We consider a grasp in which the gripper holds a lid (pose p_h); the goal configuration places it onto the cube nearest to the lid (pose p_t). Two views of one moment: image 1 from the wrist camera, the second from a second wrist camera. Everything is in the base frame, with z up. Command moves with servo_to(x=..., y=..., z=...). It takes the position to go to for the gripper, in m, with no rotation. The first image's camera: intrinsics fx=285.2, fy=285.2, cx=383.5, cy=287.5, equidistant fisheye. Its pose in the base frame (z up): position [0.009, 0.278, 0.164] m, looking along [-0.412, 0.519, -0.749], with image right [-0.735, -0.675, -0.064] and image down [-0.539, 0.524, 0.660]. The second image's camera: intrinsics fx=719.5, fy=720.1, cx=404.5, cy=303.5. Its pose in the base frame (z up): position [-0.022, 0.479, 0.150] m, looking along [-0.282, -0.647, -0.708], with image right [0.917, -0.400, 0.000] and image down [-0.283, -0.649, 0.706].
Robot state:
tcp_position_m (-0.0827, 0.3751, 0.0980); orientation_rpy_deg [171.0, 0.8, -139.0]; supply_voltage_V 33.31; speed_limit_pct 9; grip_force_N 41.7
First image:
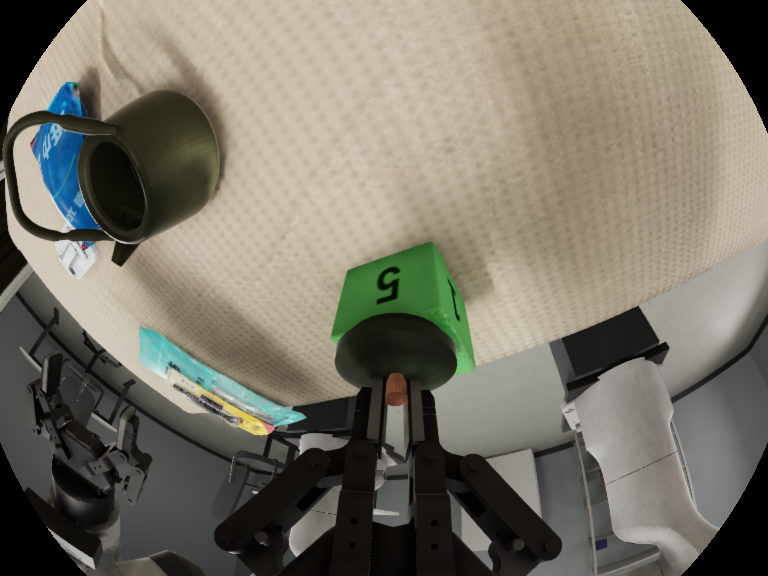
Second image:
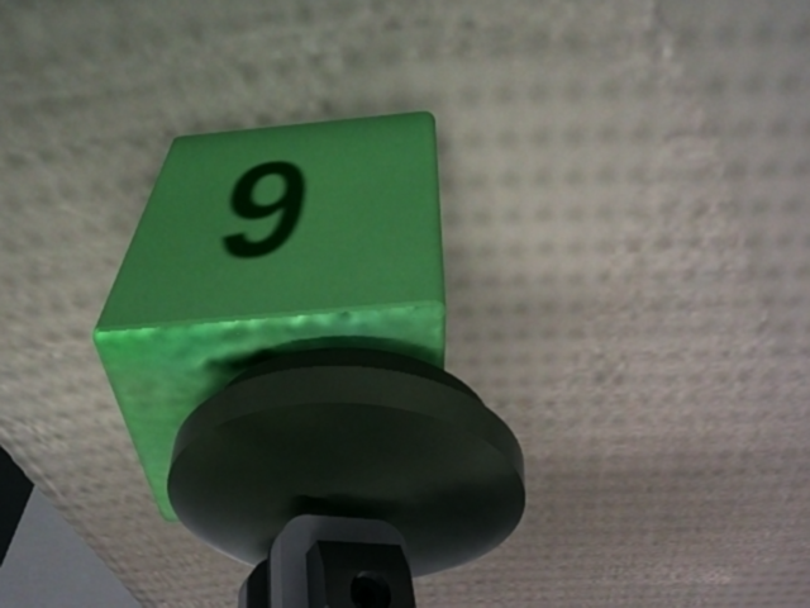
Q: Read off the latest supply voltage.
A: 33.31 V

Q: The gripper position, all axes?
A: (-0.0827, 0.3751, 0.0980)

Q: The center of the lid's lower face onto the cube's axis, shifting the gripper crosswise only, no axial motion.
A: servo_to(x=-0.0968, y=0.3797, z=0.0980)
